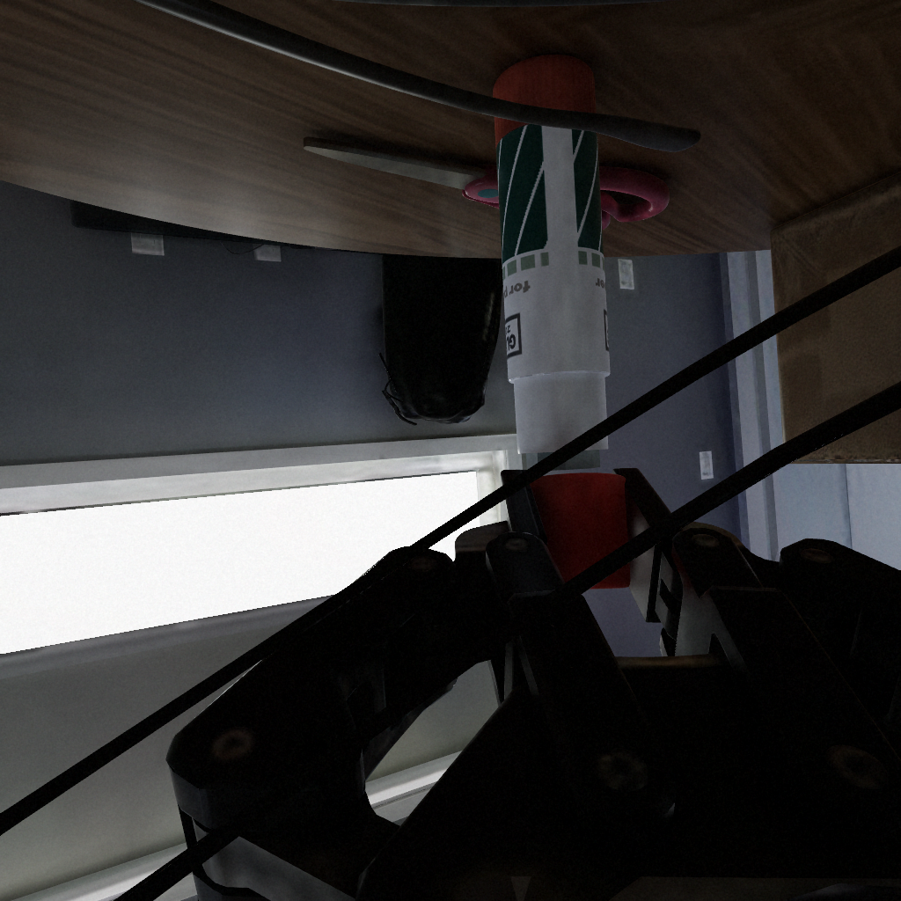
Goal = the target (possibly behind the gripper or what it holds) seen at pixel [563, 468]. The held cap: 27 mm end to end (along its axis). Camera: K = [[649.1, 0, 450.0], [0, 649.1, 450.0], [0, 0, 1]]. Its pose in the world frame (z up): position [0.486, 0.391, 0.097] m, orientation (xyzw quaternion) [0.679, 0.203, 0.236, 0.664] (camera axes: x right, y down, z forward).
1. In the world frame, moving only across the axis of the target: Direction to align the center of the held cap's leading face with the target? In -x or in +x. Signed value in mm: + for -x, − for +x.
-3.1
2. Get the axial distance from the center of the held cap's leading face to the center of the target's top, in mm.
3.0
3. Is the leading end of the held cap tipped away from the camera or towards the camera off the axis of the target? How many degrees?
11° away
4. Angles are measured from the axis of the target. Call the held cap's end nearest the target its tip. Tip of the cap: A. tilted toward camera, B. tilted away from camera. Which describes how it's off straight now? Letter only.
B
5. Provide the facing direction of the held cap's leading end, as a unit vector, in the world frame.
[0.14, -0.14, -0.98]
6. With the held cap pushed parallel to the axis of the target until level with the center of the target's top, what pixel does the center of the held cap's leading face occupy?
[571, 469]
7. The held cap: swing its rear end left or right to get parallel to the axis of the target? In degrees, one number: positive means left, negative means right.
0
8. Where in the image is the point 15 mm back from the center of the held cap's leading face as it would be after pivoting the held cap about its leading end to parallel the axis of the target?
[575, 540]
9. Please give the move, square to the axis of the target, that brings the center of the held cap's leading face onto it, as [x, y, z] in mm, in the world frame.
[3.1, -5.7, 0.0]
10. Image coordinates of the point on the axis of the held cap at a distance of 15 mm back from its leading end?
[575, 540]
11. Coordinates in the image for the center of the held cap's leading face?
[571, 481]
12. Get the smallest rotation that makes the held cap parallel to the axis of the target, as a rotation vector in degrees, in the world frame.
[8, 8, 0]
